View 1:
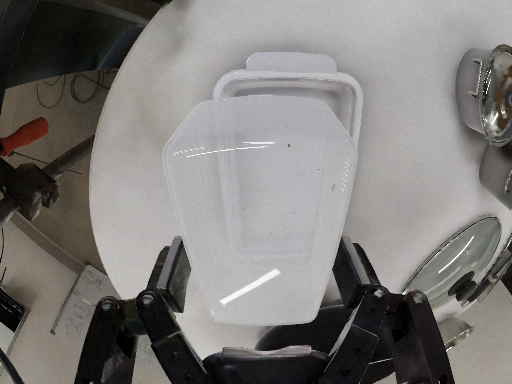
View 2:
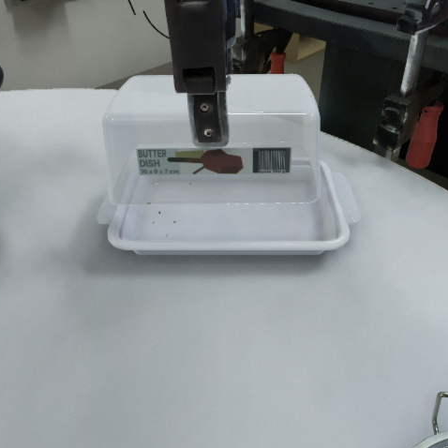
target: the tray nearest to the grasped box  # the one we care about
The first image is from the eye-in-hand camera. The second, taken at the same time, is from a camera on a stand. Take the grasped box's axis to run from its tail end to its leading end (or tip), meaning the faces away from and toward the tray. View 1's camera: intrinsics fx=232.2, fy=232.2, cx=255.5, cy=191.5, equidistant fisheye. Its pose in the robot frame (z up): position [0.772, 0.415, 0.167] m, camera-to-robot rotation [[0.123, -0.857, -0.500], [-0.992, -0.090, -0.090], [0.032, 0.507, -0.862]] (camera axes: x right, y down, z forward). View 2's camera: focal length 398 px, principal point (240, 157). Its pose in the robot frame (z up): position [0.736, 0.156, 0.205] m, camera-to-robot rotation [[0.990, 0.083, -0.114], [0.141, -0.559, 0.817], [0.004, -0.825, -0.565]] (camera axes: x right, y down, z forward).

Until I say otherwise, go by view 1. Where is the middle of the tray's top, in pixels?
(289, 183)

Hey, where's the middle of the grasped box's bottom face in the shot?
(262, 201)

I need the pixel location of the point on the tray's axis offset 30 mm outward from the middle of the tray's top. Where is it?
(296, 206)

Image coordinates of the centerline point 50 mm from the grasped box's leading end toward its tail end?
(261, 251)

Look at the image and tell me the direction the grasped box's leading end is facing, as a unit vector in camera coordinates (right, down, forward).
[0.03, -0.52, 0.86]

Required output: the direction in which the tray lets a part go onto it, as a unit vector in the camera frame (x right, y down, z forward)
[-0.03, -0.51, 0.86]

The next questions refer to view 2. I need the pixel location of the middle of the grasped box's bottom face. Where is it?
(216, 170)

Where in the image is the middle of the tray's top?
(229, 194)

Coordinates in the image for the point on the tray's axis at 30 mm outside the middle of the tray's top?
(229, 160)

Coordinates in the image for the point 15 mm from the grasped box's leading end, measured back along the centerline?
(216, 152)

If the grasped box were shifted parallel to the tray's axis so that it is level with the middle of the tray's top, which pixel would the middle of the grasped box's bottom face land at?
(217, 178)

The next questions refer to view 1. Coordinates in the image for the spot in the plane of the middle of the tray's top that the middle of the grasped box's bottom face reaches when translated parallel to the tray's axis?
(262, 195)

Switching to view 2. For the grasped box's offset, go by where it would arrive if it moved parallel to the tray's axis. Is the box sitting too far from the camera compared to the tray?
Yes

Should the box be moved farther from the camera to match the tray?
No

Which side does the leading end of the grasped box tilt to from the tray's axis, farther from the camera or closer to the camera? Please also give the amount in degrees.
closer, 4 degrees

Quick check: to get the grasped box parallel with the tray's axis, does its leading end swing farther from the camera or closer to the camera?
farther

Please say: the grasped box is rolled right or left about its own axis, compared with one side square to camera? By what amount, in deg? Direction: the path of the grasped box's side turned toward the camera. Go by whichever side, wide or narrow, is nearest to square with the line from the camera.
left, 4 degrees

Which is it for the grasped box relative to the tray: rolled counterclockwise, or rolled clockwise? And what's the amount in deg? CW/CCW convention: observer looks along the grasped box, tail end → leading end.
0 degrees
